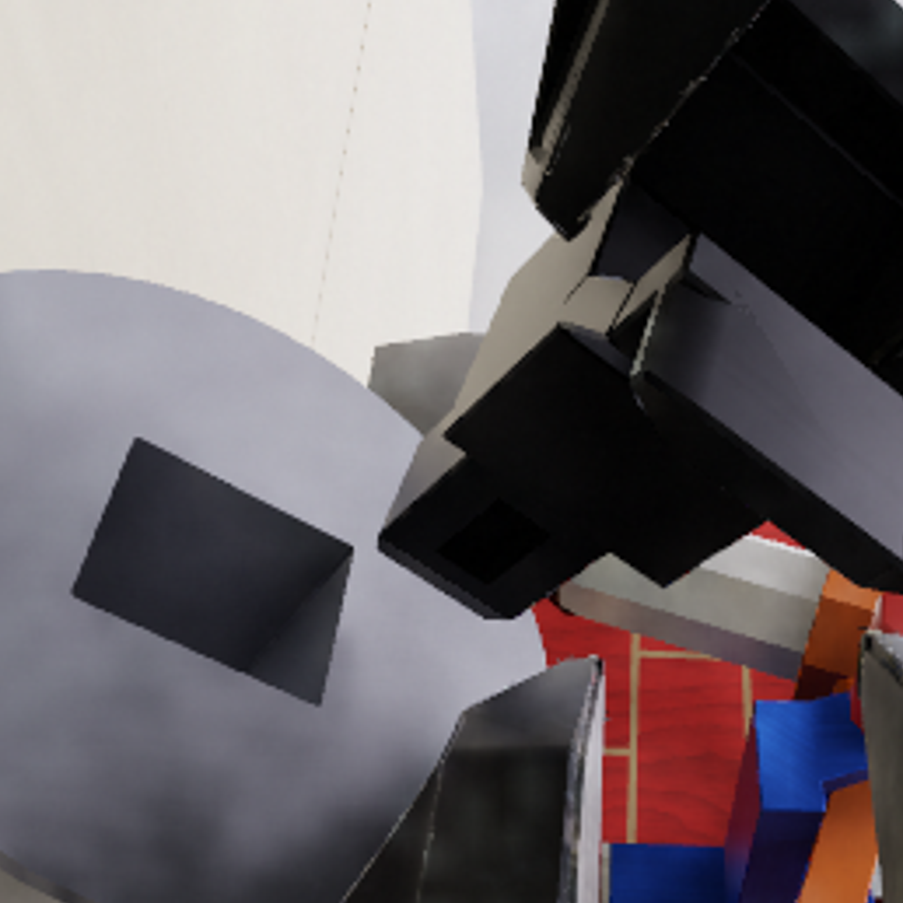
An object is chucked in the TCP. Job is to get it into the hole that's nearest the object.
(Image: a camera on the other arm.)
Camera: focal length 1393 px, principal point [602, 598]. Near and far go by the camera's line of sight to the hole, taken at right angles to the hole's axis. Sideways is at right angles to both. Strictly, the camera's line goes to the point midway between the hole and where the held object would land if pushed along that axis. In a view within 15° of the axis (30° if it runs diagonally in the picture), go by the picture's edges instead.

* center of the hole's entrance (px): [225, 569]
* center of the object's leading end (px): [446, 546]
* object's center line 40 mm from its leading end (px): [811, 243]
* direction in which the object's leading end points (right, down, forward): [-0.59, 0.40, 0.70]
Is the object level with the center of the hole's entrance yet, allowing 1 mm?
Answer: no
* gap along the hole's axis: 10 mm
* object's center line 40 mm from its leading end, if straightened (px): [804, 159]
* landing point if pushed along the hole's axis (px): [380, 618]
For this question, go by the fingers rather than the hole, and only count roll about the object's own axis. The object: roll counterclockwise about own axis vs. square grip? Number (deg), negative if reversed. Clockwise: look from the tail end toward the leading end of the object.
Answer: -6.8
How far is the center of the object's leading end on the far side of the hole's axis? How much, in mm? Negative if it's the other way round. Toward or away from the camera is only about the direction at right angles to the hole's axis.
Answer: 7
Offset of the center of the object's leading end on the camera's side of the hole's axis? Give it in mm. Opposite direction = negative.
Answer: -7
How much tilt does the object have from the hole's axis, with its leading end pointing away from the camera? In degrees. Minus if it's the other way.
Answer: 10.5
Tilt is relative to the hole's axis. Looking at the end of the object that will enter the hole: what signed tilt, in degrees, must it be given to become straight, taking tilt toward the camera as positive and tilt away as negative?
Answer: 10.5°
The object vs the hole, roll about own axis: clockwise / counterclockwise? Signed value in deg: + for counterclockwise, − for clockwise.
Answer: -6.2
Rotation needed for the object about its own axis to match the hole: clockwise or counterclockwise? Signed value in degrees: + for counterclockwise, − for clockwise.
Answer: 6.2
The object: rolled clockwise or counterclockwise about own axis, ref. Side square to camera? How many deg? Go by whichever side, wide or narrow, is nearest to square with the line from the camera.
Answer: counterclockwise, 22.0 deg
